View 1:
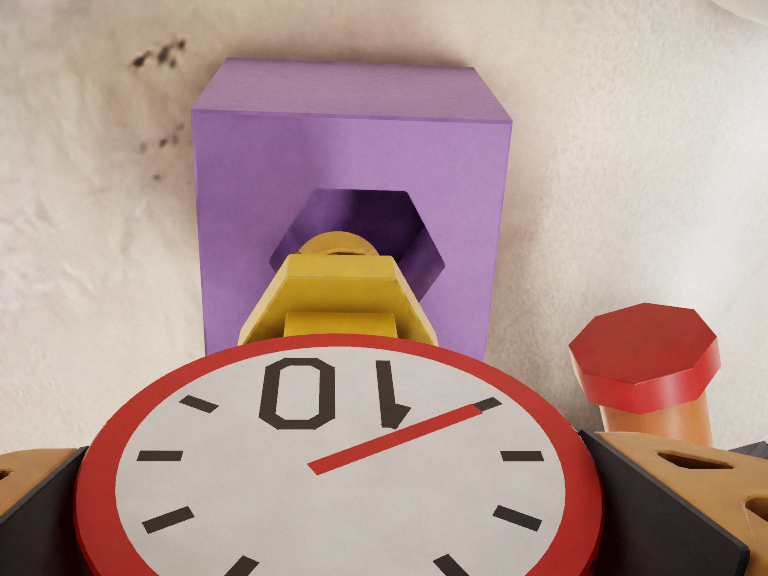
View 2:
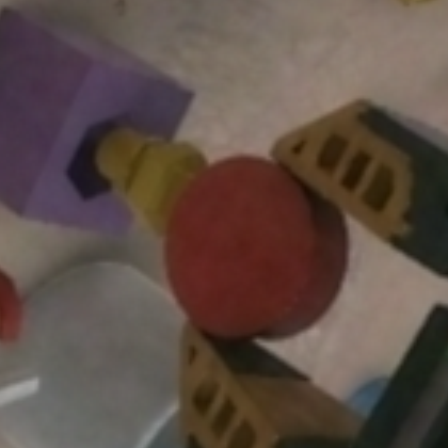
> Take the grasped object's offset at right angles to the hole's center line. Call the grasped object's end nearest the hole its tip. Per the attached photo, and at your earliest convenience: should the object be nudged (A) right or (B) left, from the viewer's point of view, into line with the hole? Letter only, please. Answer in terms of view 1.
A
